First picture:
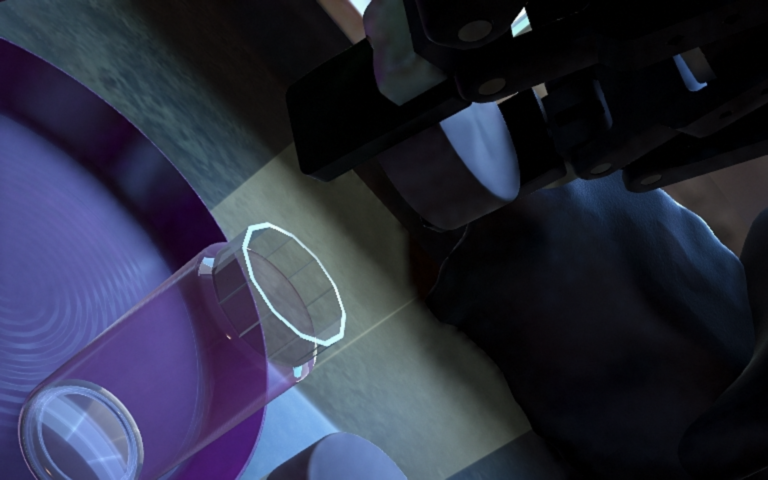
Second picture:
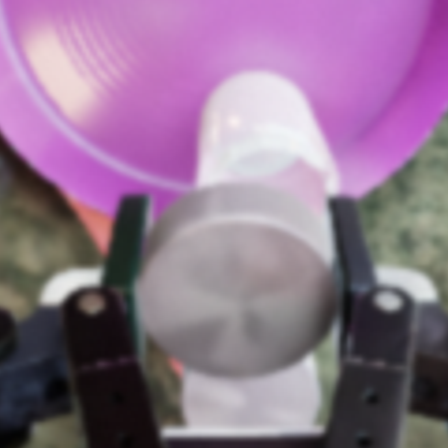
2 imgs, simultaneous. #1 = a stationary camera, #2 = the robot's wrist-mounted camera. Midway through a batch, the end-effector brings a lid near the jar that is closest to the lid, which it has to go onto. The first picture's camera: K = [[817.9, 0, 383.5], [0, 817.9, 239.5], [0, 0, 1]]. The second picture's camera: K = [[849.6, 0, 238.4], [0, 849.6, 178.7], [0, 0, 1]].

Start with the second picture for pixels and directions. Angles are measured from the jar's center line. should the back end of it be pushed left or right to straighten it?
right

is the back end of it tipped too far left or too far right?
left

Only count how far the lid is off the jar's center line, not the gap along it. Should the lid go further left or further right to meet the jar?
right

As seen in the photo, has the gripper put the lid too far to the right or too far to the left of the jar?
It has put it too far to the left.

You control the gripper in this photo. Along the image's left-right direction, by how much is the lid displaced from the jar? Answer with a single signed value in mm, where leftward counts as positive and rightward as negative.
+10 mm

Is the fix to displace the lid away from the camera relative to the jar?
Yes

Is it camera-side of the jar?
Yes.

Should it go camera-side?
No.

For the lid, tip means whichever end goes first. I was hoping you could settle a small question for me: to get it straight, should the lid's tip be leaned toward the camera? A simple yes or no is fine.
No

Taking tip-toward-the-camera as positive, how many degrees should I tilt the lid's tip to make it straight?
-10.7 degrees
